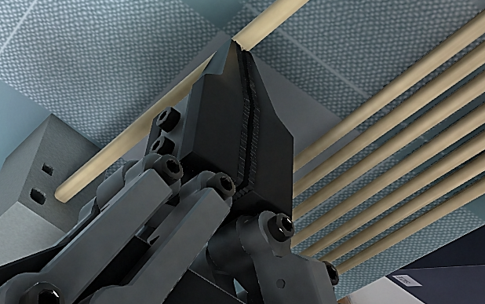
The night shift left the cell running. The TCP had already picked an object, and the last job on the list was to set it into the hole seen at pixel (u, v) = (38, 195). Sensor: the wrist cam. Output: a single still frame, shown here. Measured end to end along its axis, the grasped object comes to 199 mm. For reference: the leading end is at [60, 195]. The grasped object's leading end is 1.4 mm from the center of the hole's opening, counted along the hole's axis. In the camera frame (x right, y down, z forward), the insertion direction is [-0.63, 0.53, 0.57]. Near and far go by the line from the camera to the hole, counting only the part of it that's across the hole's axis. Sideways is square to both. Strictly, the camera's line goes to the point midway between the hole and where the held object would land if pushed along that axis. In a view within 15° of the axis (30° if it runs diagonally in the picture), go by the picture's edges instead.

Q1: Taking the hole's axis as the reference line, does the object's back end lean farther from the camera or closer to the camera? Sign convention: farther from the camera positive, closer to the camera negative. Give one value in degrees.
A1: -7
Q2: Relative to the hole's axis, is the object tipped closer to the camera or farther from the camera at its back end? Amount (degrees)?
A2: Closer, 7 degrees
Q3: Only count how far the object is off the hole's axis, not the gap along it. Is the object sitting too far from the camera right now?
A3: Yes
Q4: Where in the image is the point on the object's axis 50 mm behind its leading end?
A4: [139, 129]
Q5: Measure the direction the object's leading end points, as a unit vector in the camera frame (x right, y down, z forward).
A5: [-0.57, 0.48, 0.66]
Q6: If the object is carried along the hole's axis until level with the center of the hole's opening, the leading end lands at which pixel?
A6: [58, 197]
